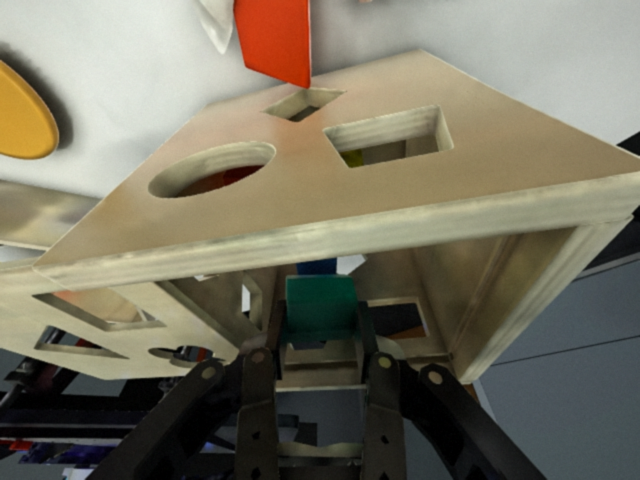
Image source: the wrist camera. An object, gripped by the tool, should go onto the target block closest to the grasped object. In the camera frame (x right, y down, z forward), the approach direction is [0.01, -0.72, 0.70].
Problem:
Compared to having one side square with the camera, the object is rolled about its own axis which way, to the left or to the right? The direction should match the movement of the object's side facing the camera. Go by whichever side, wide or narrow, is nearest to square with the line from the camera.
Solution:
Right
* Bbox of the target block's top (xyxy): [293, 254, 337, 279]
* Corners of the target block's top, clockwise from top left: (293, 254), (337, 254), (336, 279), (298, 279)
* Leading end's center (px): (315, 281)
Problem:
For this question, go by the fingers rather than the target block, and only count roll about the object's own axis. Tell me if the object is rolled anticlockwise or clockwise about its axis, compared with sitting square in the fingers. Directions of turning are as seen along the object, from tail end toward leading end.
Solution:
Clockwise
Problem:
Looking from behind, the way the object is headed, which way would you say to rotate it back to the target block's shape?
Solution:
Counterclockwise.
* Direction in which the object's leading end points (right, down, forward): [-0.11, -0.73, 0.68]
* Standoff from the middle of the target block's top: 11.2 mm
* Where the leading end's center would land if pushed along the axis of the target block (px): (315, 268)
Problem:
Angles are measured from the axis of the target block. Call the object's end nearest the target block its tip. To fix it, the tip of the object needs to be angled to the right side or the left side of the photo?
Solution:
It needs to be angled to the right side.
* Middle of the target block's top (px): (316, 267)
